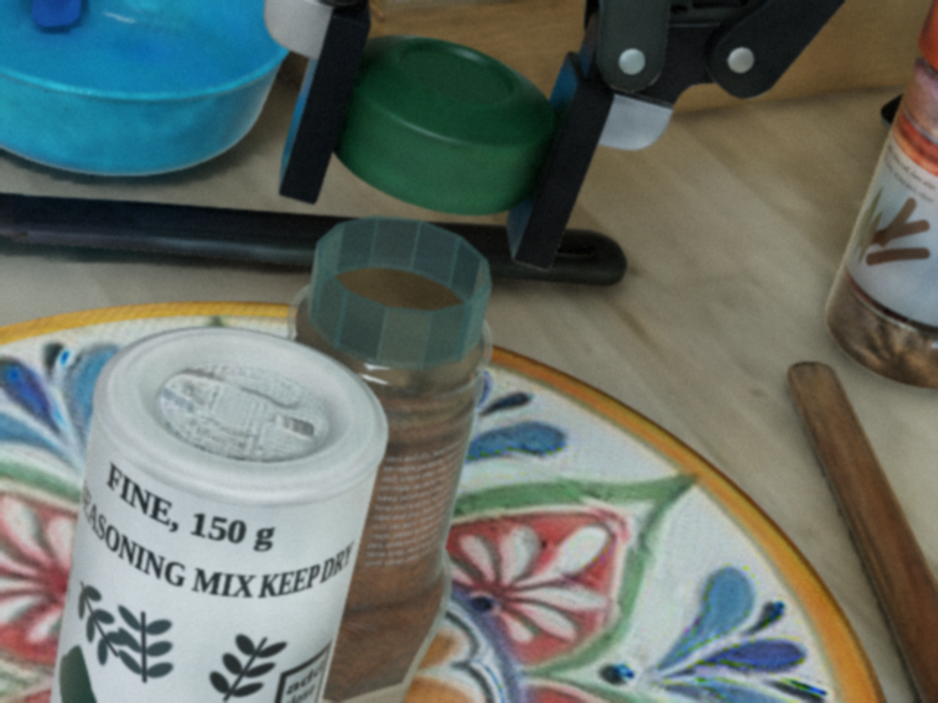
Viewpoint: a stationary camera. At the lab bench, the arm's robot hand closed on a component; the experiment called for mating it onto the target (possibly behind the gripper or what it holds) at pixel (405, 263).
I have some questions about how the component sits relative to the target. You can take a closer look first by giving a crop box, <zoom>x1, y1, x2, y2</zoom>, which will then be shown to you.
<zoom>220, 30, 670, 480</zoom>
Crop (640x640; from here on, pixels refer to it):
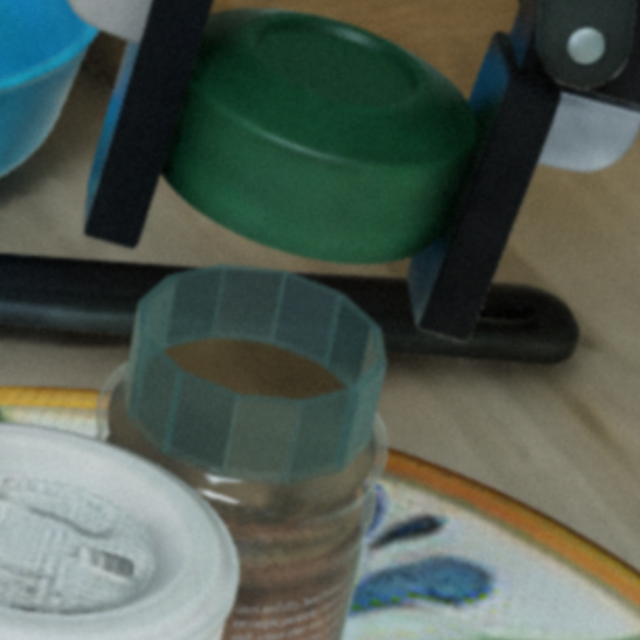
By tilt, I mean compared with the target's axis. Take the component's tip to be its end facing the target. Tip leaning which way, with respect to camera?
Toward the camera.
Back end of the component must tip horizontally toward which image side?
Left
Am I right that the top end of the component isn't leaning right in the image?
No
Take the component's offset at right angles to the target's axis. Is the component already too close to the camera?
No
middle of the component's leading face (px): (297, 183)
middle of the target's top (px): (263, 331)
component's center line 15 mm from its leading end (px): (329, 85)
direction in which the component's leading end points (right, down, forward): [-0.29, 0.80, 0.52]
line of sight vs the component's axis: 63.2 deg
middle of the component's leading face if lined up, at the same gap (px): (291, 198)
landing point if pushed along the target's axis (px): (269, 316)
